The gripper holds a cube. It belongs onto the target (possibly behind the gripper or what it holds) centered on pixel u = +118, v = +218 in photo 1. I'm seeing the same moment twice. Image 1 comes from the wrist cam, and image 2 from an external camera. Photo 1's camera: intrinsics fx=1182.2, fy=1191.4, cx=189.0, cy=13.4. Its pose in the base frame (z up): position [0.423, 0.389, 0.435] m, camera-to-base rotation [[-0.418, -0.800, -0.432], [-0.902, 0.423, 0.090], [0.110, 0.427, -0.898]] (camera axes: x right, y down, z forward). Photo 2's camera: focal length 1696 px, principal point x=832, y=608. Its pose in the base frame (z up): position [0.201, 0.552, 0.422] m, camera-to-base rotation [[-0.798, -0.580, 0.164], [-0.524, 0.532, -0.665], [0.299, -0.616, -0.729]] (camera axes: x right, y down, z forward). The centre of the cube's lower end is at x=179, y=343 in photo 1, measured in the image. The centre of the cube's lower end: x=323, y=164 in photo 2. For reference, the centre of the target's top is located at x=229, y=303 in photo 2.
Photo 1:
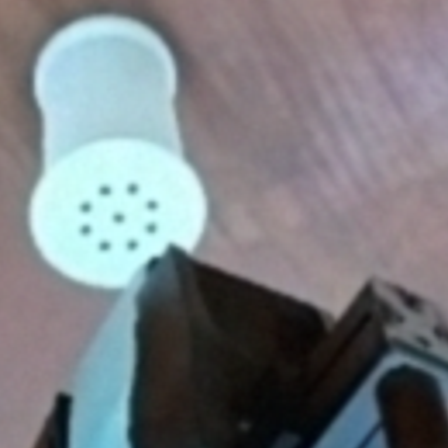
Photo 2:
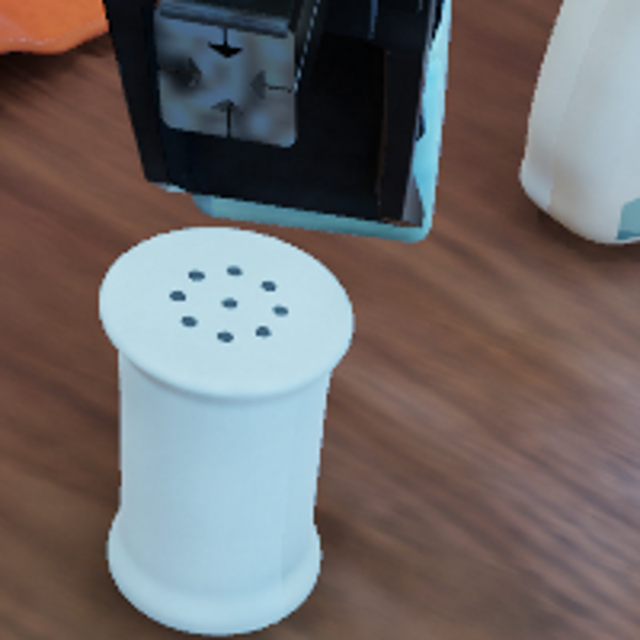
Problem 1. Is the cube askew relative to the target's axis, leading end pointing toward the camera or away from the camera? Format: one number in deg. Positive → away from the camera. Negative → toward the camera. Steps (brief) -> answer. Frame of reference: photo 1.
If it were straight, the cube would be seen about 41° from end-on
It's seen about 41° from end-on
Its rear end leans 41 - 41 = 0°
Final answer: 0

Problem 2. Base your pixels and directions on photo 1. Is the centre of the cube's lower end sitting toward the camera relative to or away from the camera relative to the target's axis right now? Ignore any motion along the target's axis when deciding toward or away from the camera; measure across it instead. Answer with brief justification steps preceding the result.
Photo 1: leading end at x=179, y=343, target at x=118, y=218
Photo 2: leading end at x=323, y=164, target at x=229, y=303
Let g be the gap along the axis, d the offset away from photo 1's camera, and s the offset to the right in photo 1
s ≈ 7.1 mm
In photo 1 it looks 19.5 mm out along the axis: 0.58 g + 0.82 d - 0.03 s = 19.5
In photo 2 it looks 16.6 mm out along the axis: 0.74 g - 0.6 d + 0.3 s = 16.6
Solving: g = 24.8 mm, d = 6.5 mm
Final answer: Away

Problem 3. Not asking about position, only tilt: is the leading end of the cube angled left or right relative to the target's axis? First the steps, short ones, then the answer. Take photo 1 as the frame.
Leading end at x=179, y=343
10 mm back along its center line: x=181, y=391
If it were straight, that would be at x=186, y=390
The difference has a component of 5.6 px left
At about 6.96 px/mm, that's 5.6 / 6.96 = 0.8 mm
Its rear end leans asin(0.8 / 10) = 5° that way, so its leading end points right
Final answer: Right

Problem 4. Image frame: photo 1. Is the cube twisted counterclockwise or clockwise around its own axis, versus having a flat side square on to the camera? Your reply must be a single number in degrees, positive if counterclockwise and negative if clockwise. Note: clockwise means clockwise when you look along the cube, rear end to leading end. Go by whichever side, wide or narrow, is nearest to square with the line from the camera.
-28

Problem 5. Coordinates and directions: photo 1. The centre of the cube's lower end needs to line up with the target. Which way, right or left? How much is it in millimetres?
Left, 7.1 mm

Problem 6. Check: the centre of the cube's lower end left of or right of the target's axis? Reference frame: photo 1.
Right
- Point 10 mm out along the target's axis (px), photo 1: x=122, y=254
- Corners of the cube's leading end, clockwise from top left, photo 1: x=142, y=253, x=290, y=312, x=214, y=426, x=70, y=373
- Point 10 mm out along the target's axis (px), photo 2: x=233, y=240
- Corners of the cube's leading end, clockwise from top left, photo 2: x=224, y=80, x=443, y=113, x=427, y=252, x=191, y=222
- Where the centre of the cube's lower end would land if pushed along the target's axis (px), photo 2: x=307, y=326
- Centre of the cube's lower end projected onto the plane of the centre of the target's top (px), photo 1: x=164, y=244

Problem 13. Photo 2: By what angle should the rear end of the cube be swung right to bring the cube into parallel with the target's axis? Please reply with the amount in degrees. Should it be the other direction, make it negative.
+4

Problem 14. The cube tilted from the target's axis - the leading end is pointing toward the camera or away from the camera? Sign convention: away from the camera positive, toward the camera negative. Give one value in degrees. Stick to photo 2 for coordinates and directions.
+2

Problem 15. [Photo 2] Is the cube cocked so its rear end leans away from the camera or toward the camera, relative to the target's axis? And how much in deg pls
Toward, 2 degrees

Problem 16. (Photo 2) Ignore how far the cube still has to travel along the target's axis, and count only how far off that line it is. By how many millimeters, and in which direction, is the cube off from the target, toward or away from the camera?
2.4 mm toward the camera

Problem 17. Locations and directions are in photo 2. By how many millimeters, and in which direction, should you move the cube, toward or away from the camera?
2.4 mm away from the camera

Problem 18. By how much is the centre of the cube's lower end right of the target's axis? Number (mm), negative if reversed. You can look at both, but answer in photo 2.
+9.3

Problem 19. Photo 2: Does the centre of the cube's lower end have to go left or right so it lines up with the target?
Left
